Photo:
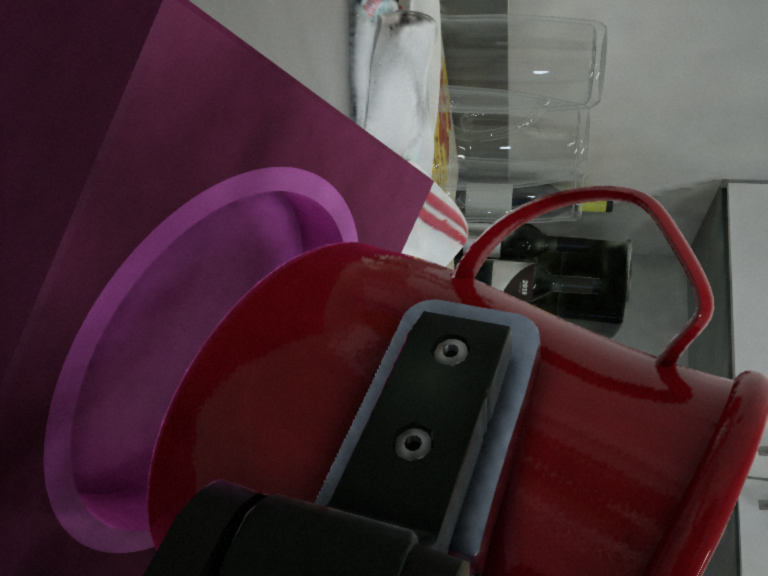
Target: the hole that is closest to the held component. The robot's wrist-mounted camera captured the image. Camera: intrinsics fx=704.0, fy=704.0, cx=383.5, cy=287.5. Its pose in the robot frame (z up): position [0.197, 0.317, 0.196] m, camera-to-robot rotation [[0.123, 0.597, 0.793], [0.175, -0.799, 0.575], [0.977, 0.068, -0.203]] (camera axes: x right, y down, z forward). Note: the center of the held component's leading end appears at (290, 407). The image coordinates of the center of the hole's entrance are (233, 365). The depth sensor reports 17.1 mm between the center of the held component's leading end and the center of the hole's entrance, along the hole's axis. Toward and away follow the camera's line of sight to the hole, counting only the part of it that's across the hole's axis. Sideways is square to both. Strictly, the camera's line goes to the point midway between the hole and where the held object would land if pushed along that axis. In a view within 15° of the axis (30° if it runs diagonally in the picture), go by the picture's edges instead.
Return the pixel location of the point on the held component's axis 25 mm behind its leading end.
(381, 463)

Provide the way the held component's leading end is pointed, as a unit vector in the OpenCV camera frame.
[-0.79, -0.37, 0.48]

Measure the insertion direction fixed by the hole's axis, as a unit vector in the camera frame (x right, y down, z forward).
[-0.81, -0.40, 0.43]

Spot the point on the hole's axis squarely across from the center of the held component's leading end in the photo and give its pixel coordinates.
(289, 401)

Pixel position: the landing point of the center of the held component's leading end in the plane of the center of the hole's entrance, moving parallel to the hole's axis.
(234, 371)

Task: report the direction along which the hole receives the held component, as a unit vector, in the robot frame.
[0.00, 0.43, -0.90]

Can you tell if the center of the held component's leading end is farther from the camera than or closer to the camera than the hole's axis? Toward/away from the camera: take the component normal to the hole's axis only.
Farther

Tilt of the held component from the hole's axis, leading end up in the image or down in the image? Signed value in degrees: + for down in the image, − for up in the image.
0

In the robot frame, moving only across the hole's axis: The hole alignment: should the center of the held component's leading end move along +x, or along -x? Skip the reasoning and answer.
-x

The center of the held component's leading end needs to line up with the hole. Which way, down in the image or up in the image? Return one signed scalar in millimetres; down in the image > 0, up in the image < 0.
-1

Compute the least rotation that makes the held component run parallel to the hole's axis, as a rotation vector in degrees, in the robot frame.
[-1, 3, 1]

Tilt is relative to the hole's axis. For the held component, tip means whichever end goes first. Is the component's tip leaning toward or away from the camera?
It's leaning away from the camera.

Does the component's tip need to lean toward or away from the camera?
It needs to lean toward the camera.

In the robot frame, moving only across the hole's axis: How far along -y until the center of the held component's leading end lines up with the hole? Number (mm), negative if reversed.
0

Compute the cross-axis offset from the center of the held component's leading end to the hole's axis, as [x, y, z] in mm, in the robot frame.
[-2.0, 0.5, 0.2]
